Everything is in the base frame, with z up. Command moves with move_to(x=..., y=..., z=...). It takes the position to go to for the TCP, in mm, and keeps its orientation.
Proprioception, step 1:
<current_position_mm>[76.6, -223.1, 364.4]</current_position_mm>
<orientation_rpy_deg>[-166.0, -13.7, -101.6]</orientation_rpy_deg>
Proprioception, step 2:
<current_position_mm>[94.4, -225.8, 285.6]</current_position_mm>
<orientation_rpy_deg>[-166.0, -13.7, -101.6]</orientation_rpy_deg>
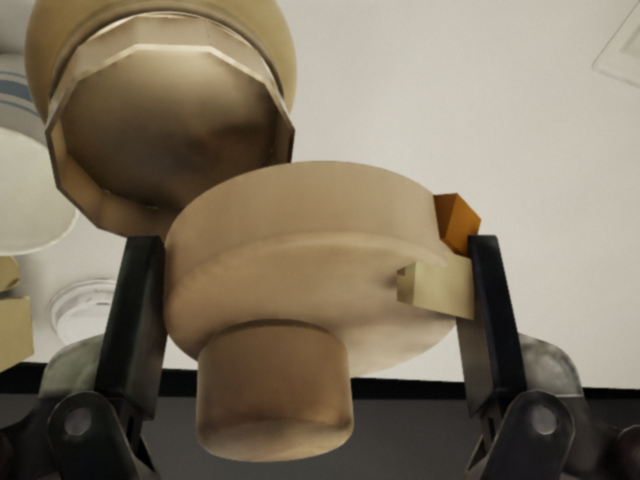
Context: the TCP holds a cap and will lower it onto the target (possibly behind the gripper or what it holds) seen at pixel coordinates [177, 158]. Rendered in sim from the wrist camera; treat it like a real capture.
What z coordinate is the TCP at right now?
285.6
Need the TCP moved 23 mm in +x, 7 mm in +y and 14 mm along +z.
move_to(x=117.4, y=-218.8, z=299.6)
